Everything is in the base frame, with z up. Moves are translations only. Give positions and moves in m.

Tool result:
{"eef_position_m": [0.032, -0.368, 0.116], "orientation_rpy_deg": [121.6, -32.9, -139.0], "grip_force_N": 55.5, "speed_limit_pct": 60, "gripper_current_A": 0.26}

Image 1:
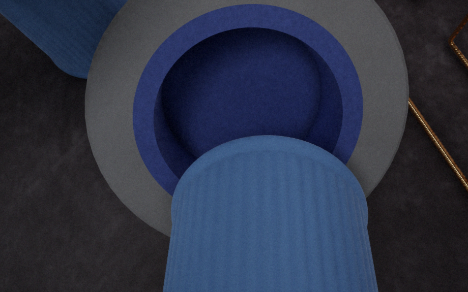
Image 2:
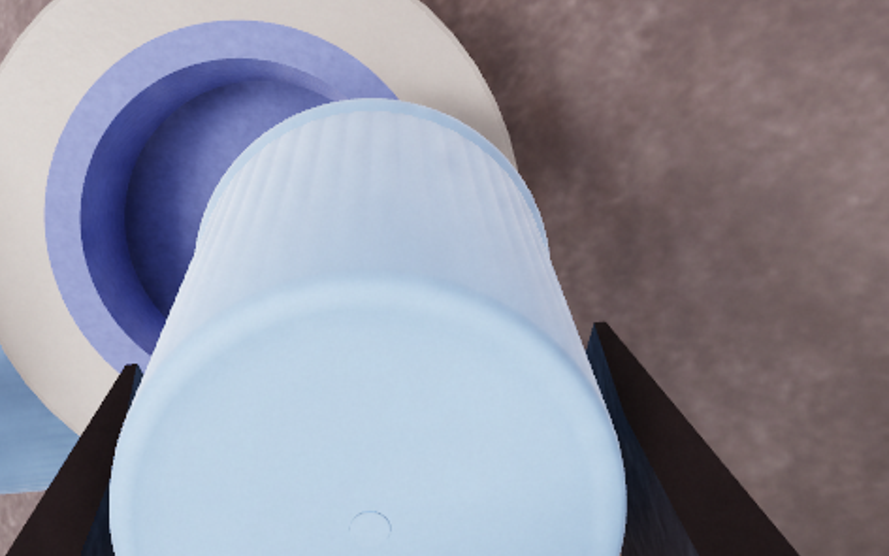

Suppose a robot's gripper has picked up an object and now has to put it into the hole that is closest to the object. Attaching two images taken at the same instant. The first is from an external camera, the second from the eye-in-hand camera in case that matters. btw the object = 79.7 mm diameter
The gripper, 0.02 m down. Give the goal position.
[0.032, -0.368, 0.096]
